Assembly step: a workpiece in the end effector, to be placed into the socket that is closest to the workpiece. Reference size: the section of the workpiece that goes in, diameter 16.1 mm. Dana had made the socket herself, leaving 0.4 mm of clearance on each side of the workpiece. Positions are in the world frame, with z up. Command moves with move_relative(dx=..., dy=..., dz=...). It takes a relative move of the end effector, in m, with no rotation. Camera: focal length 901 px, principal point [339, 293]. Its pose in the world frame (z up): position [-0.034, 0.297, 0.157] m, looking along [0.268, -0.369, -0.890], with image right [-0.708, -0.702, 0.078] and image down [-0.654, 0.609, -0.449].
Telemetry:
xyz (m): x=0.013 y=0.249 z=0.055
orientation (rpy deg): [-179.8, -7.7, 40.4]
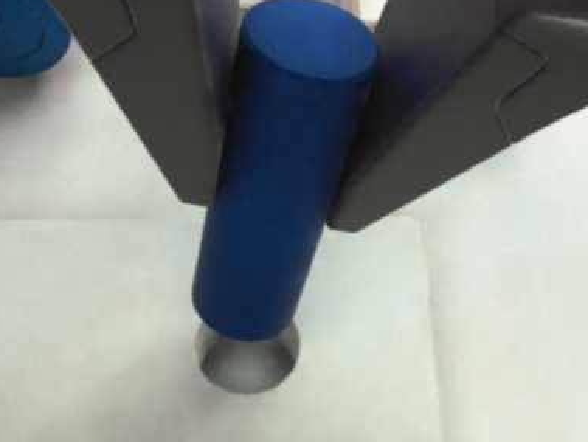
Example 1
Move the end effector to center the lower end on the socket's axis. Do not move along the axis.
move_relative(dx=-0.002, dy=0.001, dz=0.000)
